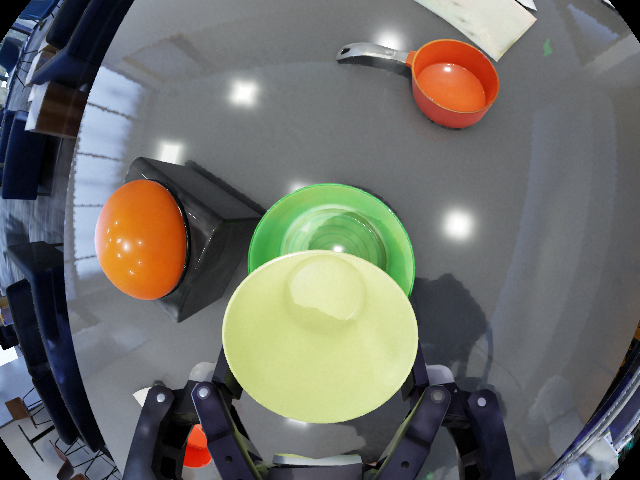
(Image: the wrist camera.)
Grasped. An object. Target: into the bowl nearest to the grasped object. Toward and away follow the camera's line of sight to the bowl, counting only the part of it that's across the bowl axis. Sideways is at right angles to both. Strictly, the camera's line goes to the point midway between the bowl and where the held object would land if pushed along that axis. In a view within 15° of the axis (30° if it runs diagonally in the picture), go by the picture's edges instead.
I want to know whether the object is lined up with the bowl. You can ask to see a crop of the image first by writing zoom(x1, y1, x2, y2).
zoom(140, 20, 500, 380)
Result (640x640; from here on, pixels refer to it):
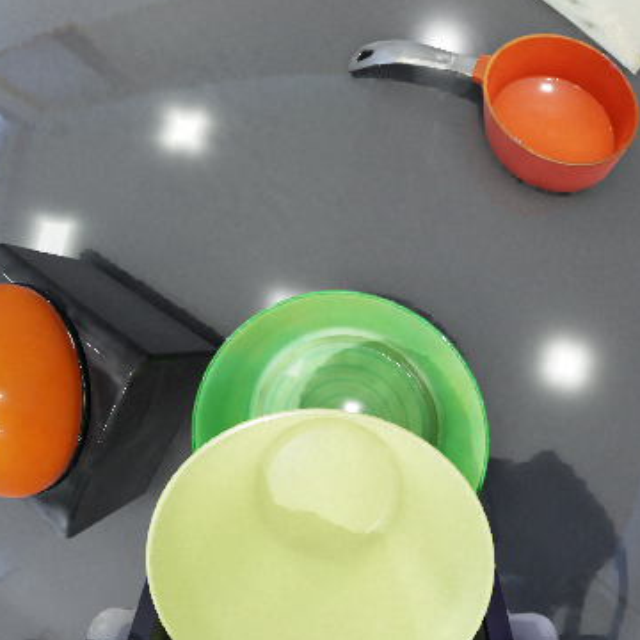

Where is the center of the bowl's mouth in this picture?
(334,445)

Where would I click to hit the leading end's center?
(327,488)

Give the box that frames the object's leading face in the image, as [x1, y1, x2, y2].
[259, 419, 396, 550]

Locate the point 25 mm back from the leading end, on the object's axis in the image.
(325,507)

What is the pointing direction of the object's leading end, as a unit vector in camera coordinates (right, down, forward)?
[0.04, -0.06, 1.00]

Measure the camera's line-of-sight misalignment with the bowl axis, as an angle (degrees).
14°

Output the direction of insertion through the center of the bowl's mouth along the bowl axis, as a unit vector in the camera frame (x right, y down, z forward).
[0.16, -0.09, 0.98]

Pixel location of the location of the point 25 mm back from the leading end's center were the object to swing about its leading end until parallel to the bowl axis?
(316,510)

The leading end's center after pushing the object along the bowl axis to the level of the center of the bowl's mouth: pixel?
(329,484)

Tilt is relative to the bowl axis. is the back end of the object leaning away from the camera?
no

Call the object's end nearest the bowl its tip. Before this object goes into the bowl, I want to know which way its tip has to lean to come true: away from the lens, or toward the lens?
Toward the lens

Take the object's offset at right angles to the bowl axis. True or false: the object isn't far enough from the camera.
False

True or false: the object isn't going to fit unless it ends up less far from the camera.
True

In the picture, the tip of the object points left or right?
left
